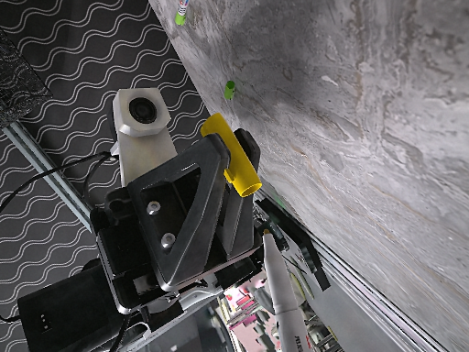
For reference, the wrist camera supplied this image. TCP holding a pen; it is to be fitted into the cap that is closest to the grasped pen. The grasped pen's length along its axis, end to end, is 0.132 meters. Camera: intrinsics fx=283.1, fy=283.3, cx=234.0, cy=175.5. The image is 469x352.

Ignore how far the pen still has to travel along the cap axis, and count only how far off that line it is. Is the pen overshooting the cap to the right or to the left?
left
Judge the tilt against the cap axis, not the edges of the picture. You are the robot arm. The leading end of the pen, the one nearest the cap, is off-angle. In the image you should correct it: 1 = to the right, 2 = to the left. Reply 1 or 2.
2
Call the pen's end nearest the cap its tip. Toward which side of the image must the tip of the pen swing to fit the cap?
Left
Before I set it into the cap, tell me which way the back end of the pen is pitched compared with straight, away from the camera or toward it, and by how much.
Toward the camera by 11.5°
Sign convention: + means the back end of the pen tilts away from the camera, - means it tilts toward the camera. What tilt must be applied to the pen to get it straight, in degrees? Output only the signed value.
+11.5
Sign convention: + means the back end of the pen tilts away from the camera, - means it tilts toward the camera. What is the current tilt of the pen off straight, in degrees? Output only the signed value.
-11.5
